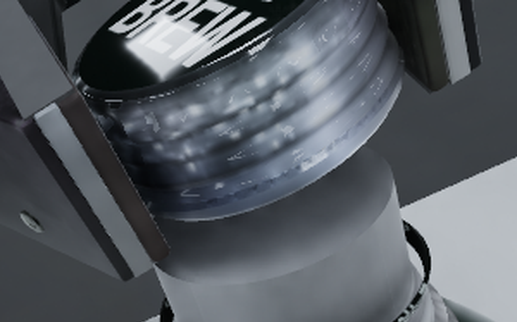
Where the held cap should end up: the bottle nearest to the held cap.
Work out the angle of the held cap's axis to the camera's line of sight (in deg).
64°
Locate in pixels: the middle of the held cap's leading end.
x=262, y=130
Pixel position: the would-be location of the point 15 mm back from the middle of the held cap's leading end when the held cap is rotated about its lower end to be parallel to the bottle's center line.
x=230, y=18
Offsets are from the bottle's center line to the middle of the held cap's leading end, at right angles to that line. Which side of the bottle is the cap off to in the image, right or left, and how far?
Right, 2 mm
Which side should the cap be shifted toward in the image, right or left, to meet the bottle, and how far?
Left, 2 mm
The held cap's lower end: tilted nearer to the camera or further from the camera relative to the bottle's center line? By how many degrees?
Further, 1°
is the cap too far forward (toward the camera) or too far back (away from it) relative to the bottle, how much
too far back, 3 mm
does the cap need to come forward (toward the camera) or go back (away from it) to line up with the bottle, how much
forward, 3 mm
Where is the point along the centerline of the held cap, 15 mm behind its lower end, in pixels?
x=214, y=26
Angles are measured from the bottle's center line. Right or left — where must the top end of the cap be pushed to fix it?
It must be pushed to the right.
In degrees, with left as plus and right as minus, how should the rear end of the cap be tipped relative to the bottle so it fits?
-8°
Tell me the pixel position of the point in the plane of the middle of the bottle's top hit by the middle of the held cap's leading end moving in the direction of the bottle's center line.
x=279, y=191
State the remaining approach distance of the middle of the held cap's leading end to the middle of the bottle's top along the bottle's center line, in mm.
9 mm
